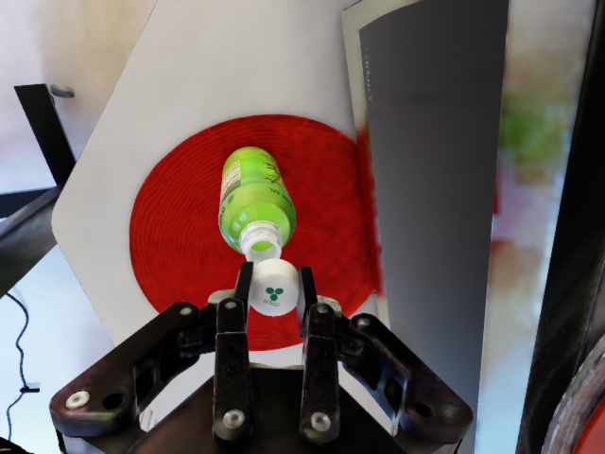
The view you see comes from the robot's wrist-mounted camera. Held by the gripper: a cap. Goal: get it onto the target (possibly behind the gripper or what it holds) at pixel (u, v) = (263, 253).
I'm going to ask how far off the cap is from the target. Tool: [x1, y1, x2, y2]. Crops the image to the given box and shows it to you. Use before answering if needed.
[230, 210, 330, 310]
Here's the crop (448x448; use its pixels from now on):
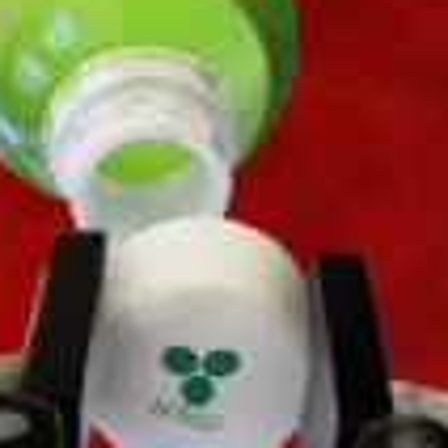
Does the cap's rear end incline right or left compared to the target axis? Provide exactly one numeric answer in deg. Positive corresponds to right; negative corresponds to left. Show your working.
Leading end at (200, 308)
10 mm back along its center line: (199, 351)
If it were straight, that would be at (208, 352)
The difference has a component of 8.9 px left
At about 7.7 px/mm, that's 8.9 / 7.7 = 1.2 mm
Its rear end leans asin(1.2 / 10) = 7° that way, so its leading end points right
Answer: -7
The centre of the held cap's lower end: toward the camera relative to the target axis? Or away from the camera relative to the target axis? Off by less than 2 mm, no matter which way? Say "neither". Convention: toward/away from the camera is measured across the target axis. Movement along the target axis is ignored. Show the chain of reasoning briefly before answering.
Leading end at (200, 308), target at (150, 196)
Gap along the axis ≈ 33.7 mm
Pushed straight on, it lands at (177, 186)
Its miss has a component of 5.5 px toward the camera
Scale that way ≈ 5.5 px/mm
Offset = 5.5 / 5.5 = 1.0 mm
Answer: neither
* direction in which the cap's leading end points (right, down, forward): [-0.07, -0.42, 0.91]
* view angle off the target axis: 30 degrees
